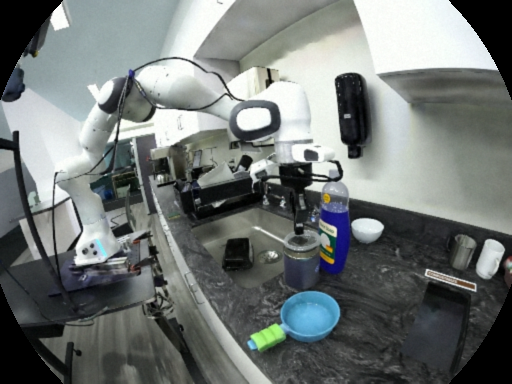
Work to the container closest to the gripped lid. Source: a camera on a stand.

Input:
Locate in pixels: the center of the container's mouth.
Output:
[301, 247]
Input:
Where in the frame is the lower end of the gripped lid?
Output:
[302, 244]
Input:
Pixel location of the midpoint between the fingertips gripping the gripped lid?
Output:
[298, 232]
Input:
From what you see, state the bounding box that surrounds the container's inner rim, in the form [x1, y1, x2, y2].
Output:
[284, 238, 319, 257]
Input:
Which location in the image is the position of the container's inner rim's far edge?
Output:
[301, 238]
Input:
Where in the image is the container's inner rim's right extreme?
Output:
[319, 247]
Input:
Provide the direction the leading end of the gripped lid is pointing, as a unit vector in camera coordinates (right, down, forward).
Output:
[0.16, 0.96, 0.23]
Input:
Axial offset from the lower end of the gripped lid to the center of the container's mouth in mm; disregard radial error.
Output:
Can't tell exactly from this far: probably 0 to 42 mm. A closer look would help.
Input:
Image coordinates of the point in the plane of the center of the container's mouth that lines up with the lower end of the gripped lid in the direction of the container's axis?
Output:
[302, 246]
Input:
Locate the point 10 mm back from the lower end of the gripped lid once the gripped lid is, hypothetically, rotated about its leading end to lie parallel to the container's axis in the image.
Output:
[302, 241]
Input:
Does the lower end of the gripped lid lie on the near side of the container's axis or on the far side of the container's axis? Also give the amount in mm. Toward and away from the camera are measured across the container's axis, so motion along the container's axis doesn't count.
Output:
Can't tell exactly from this view: somewhere between 3.0 mm to the near side and 16.0 mm to the far side. A closer look or another angle would help.
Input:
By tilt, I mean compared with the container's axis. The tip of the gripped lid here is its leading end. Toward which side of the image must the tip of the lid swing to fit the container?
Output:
Left
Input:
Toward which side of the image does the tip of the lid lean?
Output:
Right
